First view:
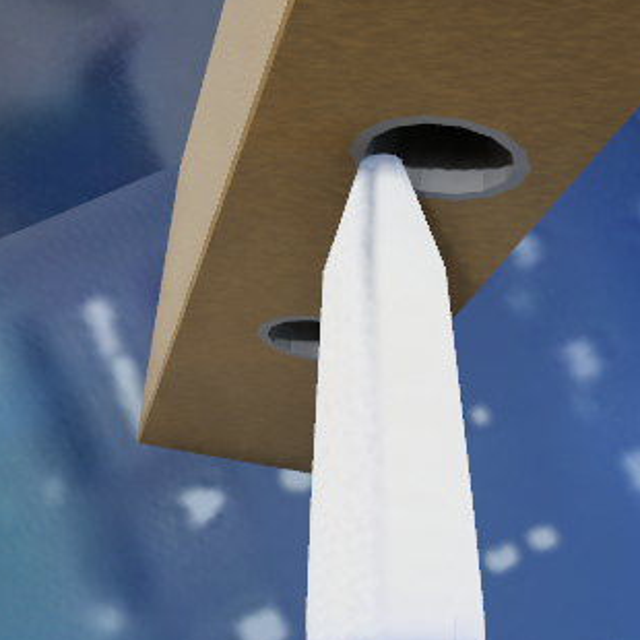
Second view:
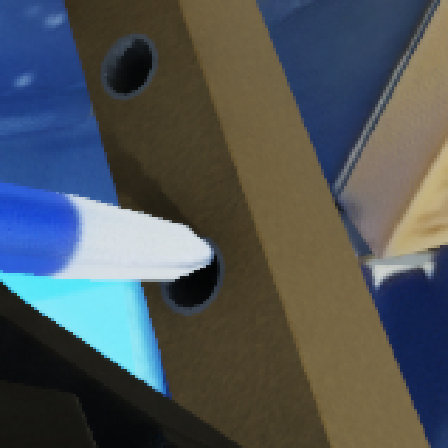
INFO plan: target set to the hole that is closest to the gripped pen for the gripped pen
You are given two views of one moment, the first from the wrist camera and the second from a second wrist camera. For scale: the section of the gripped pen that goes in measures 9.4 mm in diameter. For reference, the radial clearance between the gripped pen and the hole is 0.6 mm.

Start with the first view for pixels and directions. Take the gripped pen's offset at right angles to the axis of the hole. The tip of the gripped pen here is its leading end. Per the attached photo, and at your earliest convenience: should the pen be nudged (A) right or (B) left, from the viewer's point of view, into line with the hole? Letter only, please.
A
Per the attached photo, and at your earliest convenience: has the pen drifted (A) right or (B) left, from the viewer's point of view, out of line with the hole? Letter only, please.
B
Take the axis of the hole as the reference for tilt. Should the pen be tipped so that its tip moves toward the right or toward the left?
Its tip should move toward the right.
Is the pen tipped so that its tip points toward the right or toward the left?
Its tip points toward the left.
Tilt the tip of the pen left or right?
Right
